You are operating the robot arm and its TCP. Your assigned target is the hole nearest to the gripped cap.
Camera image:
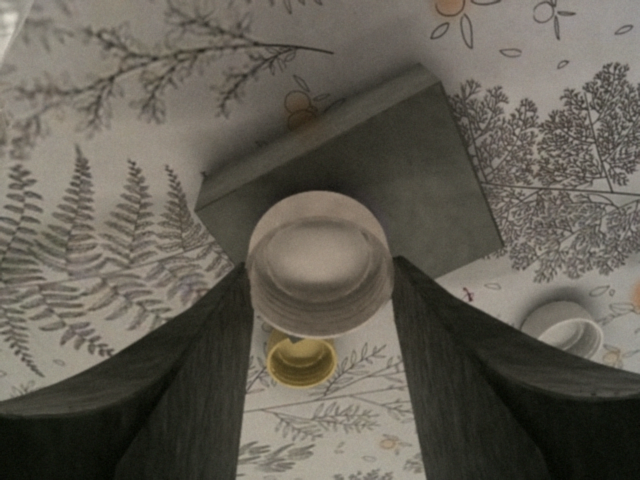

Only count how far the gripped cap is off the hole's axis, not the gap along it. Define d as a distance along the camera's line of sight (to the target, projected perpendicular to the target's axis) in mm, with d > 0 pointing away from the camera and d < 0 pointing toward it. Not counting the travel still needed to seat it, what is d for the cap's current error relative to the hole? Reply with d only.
-10
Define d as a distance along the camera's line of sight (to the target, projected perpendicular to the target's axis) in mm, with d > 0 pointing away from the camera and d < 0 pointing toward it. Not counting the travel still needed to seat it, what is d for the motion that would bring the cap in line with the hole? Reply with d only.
10
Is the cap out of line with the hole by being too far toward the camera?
Yes
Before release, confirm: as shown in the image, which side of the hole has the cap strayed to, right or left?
Left
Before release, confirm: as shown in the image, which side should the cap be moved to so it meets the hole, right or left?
Right
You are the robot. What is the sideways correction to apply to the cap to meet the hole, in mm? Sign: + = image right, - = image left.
+1 mm
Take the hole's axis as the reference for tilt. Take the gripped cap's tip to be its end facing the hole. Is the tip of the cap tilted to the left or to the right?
The tip is tilted to the right.
